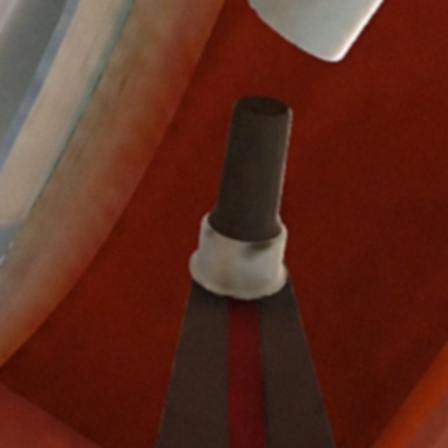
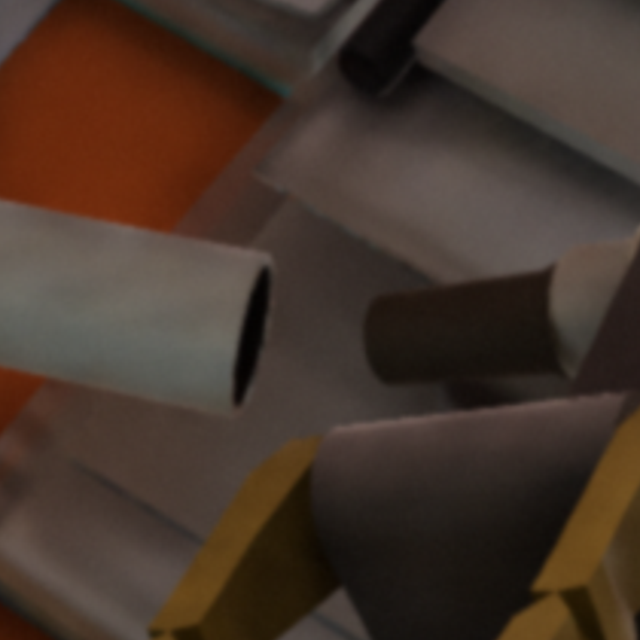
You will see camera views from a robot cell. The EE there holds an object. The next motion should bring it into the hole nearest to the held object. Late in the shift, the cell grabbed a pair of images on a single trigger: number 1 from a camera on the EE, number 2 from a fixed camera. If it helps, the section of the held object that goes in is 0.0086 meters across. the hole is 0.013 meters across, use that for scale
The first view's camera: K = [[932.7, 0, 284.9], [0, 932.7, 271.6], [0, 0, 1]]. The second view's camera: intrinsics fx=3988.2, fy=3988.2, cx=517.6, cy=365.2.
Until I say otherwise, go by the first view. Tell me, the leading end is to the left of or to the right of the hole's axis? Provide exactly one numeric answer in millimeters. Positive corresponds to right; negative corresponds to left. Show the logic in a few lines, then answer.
Leading end at [263, 105], hole at [294, 25]
Gap along the axis ≈ 11.7 mm
Pushed straight in, it lands at [310, 35]
Its miss has a component of 18.7 px right
Scale that way ≈ 7.68 px/mm
Offset = 18.7 / 7.68 = 2.4 mm
Answer: 2.4
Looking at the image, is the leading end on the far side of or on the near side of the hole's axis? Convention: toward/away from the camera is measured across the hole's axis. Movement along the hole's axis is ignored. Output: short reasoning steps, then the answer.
The first view: leading end at [263, 105], hole at [294, 25]
The second view: leading end at [380, 341], hole at [252, 336]
Let g be the gap along the axis, d the offset away from the first view's camera, and s the offset to the right in the first view
s ≈ 2.4 mm
In the first view it looks 11.2 mm out along the axis: 0.97 g - 0.25 d = 11.2
In the second view it looks -1.9 mm across the axis (down is positive): -0.84 d - 0.55 s = -1.9
Solving: g = 11.7 mm, d = 0.7 mm
Answer: Far side
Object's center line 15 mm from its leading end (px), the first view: [248, 201]
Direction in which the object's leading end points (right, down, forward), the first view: [0.15, -0.84, -0.53]
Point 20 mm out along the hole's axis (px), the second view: [469, 381]
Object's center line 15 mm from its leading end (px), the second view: [535, 323]
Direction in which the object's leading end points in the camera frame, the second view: [-0.91, 0.10, 0.39]
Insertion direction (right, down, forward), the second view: [-0.97, -0.20, 0.12]
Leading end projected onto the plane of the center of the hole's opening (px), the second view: [253, 314]
